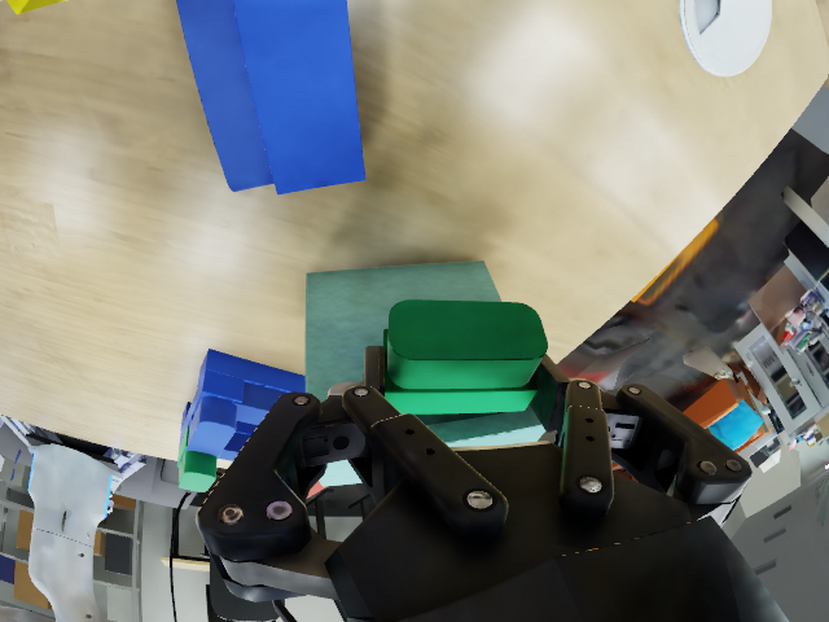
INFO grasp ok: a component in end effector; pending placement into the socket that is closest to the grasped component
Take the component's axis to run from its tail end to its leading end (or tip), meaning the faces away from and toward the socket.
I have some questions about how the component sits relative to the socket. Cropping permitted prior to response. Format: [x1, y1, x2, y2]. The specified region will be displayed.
[290, 180, 550, 440]
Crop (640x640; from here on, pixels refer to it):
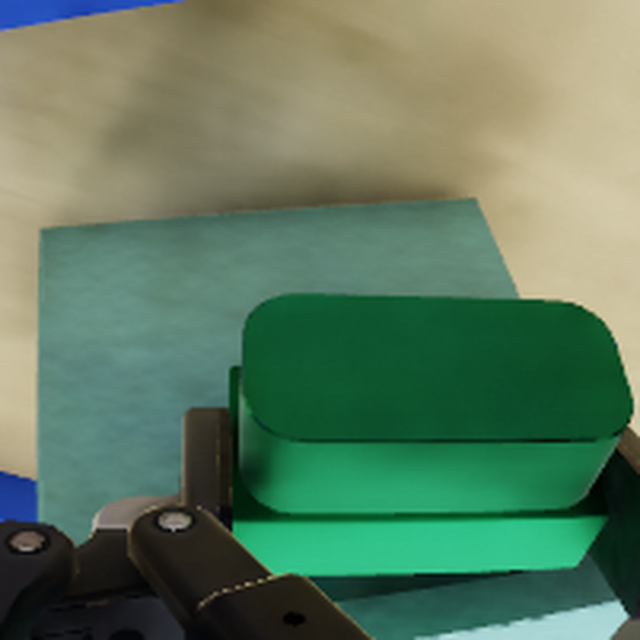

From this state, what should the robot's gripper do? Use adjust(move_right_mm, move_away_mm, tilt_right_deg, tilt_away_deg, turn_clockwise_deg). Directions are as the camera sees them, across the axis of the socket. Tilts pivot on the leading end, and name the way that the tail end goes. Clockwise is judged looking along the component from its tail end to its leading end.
adjust(-2.2, 2.1, -1, 1, -8)

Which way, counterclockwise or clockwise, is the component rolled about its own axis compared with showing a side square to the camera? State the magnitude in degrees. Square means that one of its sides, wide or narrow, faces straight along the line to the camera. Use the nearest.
counterclockwise, 21.1°
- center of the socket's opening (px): (384, 512)
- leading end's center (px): (400, 497)
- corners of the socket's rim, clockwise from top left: (202, 457), (517, 421), (568, 564), (224, 616)
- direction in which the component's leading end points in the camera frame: [-0.08, 0.65, 0.75]
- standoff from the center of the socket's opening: 10.2 mm
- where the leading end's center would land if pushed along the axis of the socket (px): (392, 524)
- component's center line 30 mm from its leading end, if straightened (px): (428, 399)
